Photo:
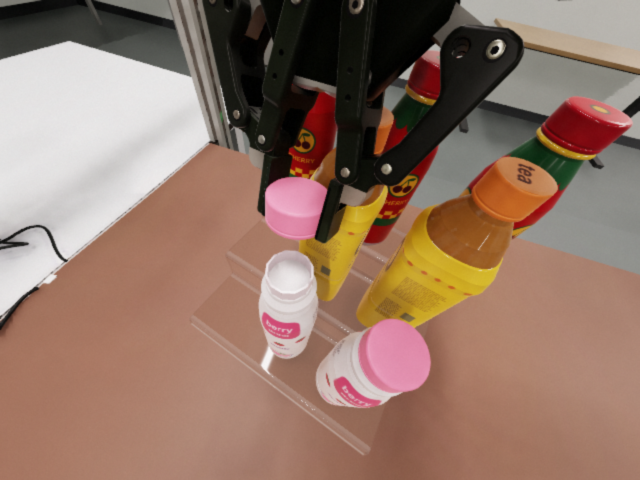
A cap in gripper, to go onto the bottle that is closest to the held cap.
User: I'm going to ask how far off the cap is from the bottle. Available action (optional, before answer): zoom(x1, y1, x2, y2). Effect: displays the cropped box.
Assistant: zoom(230, 160, 400, 330)
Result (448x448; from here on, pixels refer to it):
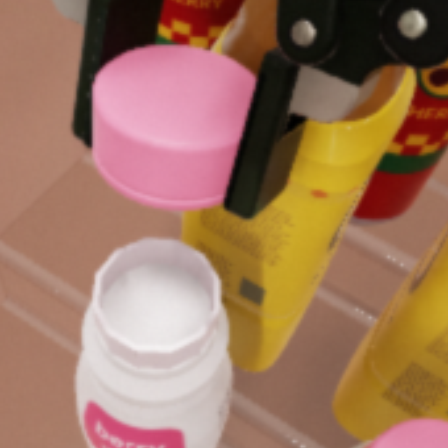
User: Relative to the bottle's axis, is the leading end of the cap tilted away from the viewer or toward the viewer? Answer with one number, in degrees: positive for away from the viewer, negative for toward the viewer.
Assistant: -9
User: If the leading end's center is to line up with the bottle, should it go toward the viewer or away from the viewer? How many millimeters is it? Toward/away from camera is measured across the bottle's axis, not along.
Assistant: 22 mm toward
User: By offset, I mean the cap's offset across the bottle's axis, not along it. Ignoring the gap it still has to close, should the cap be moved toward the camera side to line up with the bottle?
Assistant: Yes
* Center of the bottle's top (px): (157, 291)
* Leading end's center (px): (176, 154)
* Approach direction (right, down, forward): [-0.12, 0.57, 0.81]
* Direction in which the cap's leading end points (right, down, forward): [-0.14, 0.69, 0.71]
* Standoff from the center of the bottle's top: 31 mm
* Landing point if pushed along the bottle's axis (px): (172, 223)
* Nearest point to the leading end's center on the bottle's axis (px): (159, 228)
